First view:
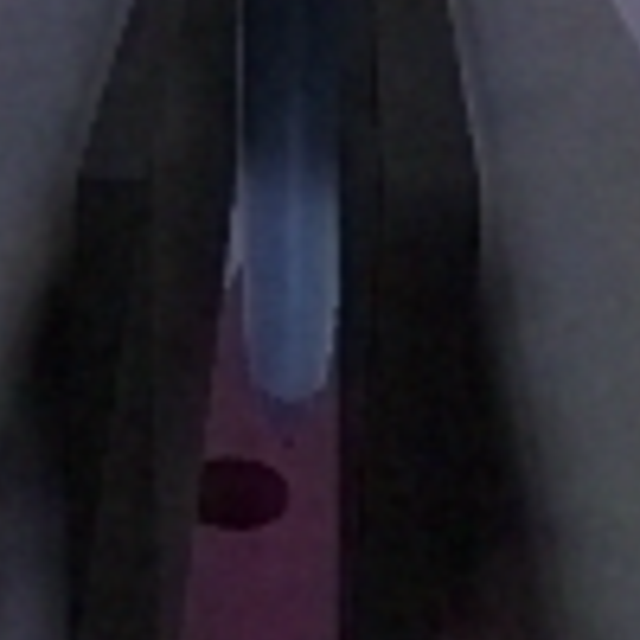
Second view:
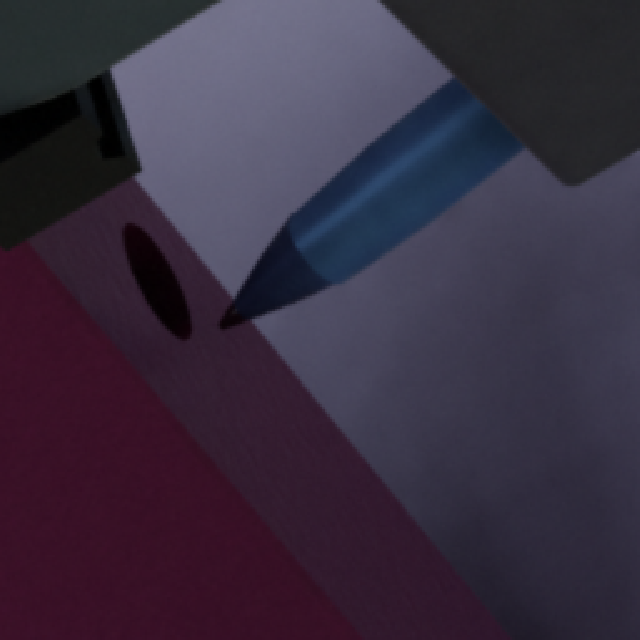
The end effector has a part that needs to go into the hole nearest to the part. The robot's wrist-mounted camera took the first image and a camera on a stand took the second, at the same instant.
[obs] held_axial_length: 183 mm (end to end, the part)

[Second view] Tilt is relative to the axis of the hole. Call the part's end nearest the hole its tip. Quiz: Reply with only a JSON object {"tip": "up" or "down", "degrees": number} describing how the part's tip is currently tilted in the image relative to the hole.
{"tip": "down", "degrees": 10.3}
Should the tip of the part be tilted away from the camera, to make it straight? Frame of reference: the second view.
No
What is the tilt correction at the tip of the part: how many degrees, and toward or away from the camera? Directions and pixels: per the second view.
6.8° toward the camera
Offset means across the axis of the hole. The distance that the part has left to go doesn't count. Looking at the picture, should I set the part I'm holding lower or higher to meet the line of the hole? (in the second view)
higher
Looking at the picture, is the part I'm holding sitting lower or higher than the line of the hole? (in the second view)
lower
